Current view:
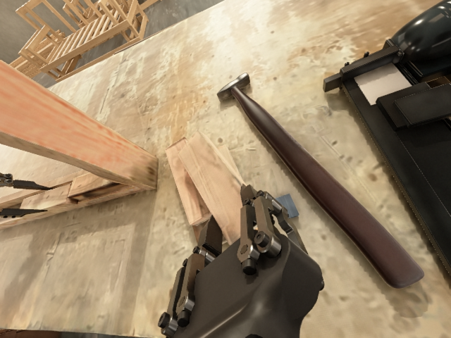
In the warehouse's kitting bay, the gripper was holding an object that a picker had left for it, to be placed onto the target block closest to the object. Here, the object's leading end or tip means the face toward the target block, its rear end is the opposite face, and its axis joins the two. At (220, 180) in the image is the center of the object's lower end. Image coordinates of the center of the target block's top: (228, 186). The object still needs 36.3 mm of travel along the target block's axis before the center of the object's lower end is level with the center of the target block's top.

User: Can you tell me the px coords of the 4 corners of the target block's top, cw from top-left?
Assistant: (202, 155), (225, 143), (263, 228), (232, 241)
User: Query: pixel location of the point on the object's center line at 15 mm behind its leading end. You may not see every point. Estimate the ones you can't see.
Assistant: (214, 178)
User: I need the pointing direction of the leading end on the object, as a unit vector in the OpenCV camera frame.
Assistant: [0.52, 0.24, 0.82]
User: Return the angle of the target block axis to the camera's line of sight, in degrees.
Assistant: 23.8
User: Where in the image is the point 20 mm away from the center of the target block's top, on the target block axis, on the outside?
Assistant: (224, 182)
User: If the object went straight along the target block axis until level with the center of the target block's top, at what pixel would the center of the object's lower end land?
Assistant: (227, 187)
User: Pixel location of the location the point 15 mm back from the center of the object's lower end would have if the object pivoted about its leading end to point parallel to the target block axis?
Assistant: (216, 176)
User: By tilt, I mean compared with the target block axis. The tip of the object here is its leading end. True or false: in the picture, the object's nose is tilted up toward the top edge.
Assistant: True
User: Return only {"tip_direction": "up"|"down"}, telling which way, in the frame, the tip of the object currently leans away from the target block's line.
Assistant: {"tip_direction": "up"}
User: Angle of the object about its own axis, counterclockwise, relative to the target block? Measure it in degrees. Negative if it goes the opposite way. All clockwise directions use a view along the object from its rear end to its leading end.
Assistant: 13.6
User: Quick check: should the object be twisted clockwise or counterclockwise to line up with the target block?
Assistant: clockwise
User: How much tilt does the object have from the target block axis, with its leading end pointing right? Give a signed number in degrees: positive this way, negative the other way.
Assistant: 13.5
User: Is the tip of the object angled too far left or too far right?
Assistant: Too far right
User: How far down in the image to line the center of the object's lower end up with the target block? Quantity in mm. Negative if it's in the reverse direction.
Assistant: -2.3
